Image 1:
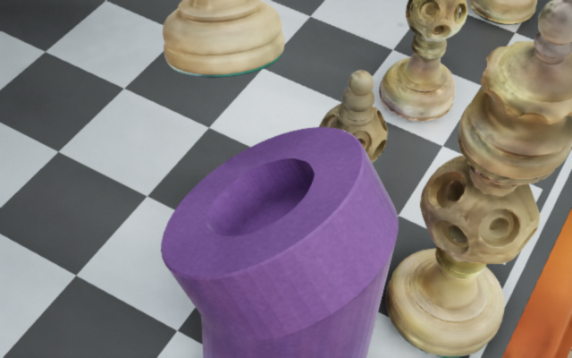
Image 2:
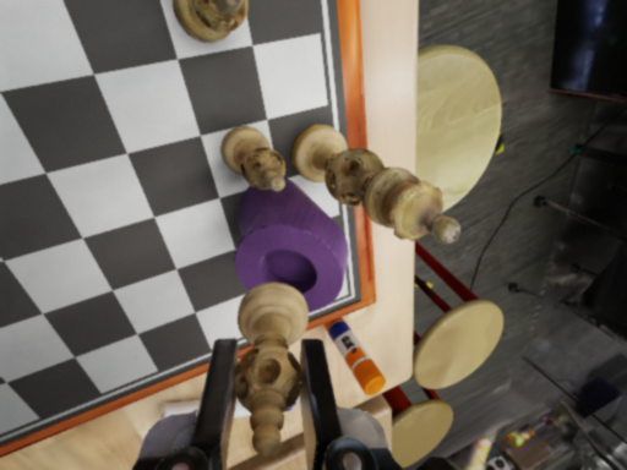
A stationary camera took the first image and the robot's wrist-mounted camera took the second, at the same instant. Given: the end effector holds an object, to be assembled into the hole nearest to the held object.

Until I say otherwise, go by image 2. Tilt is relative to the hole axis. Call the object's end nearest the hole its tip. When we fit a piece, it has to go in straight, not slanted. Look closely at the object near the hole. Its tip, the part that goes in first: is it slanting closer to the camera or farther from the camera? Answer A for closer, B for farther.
B
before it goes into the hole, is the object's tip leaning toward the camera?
no
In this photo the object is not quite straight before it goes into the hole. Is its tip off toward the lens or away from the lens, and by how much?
Away from the lens, 20°
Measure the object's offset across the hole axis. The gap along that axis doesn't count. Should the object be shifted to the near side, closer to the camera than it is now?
No
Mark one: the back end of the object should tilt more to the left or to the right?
left
